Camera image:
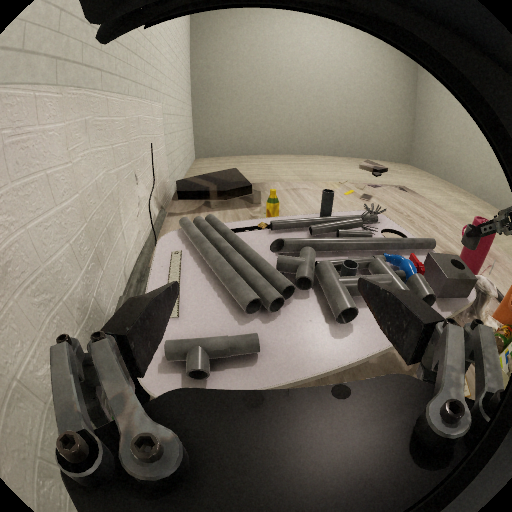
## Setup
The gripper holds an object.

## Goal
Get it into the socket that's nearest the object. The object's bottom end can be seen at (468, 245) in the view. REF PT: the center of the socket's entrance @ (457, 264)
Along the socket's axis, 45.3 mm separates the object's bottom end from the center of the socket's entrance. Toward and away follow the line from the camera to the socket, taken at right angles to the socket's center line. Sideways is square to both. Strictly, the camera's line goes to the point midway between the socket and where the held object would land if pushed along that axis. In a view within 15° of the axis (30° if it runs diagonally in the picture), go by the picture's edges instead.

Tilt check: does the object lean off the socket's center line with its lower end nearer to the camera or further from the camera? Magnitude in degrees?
1.2 deg further
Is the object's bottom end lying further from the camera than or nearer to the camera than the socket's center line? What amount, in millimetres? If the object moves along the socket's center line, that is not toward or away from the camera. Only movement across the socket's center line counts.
Can't tell exactly from this view: somewhere between 9 mm nearer and 11 mm further. I'd look again from closer, or from another side.
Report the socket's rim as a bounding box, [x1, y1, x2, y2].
[450, 259, 465, 269]
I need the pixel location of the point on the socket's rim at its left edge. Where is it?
(450, 260)
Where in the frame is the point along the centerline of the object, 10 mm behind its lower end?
(470, 240)
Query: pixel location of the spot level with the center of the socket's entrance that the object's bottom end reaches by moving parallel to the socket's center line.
(459, 266)
